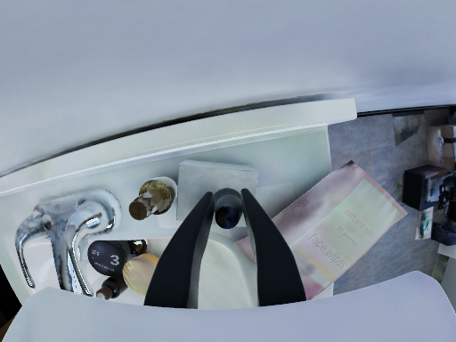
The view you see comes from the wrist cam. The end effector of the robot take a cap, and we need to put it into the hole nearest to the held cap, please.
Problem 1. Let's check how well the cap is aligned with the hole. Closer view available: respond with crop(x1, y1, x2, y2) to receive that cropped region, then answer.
crop(180, 150, 280, 250)
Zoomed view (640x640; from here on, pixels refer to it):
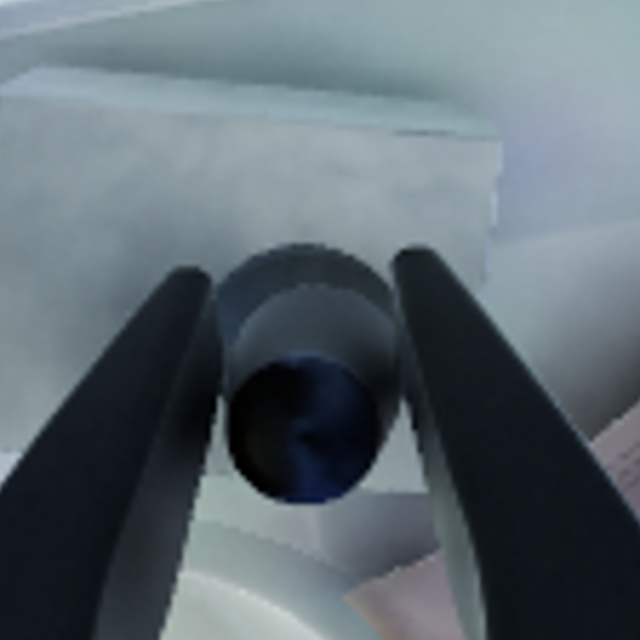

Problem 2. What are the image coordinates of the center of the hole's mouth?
(304, 343)

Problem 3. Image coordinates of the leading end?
(319, 371)

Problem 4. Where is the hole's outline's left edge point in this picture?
(201, 336)

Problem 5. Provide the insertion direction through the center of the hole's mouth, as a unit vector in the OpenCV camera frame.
[0.02, -0.16, 0.99]

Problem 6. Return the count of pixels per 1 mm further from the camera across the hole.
7.1

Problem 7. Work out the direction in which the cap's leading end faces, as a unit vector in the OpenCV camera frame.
[0.06, -0.02, 1.00]

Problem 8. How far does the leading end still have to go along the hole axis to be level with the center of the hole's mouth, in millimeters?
Unclear from this far: about 0 to 11 mm. A closer look would help.

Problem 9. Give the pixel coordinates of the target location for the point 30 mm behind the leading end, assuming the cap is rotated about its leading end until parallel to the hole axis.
(315, 457)

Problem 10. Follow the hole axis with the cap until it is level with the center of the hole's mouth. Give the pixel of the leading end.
(319, 357)

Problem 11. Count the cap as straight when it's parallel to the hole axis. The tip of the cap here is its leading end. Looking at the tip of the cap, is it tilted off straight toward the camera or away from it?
Away

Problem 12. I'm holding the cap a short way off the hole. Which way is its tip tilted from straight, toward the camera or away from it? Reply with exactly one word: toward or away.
away

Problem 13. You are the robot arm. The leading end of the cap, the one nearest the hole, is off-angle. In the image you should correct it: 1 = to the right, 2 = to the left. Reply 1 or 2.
2

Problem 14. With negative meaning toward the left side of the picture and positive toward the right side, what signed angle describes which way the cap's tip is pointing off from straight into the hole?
+2°

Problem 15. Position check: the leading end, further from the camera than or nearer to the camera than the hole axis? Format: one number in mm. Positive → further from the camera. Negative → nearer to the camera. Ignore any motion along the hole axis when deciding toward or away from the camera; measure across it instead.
2

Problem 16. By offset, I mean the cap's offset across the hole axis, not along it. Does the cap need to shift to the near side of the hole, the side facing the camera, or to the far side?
near
